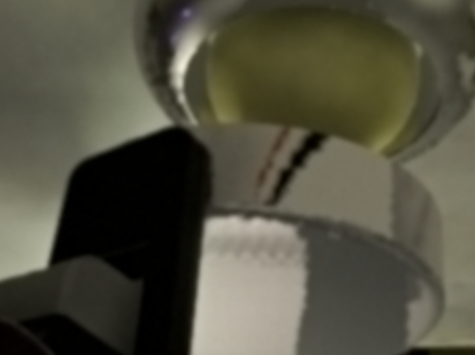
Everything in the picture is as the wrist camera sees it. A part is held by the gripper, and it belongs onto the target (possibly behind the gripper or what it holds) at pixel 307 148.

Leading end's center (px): [255, 233]
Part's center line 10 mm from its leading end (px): [250, 284]
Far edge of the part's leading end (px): [251, 310]
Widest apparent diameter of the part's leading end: 369 px
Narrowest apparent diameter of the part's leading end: 186 px
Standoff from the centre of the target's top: 19.1 mm
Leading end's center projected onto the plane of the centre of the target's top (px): [265, 145]
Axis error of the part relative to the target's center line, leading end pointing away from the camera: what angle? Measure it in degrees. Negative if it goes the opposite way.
-0.1
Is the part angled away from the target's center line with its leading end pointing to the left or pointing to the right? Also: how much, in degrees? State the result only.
0.4° left
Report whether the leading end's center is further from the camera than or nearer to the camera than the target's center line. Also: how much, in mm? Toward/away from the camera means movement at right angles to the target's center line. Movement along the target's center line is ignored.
0.1 mm further
